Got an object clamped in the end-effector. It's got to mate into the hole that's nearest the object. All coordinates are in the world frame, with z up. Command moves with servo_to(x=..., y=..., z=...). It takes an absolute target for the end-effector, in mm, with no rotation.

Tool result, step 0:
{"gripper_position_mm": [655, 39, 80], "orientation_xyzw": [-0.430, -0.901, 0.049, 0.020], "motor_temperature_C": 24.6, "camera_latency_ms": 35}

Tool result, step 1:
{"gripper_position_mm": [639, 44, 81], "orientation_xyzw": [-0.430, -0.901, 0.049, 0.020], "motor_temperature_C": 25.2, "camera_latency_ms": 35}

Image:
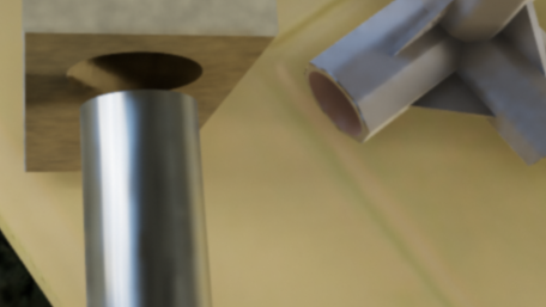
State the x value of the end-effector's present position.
639 mm
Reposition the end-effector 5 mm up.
servo_to(x=639, y=44, z=86)
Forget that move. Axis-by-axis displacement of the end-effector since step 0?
[-16, 5, 1]
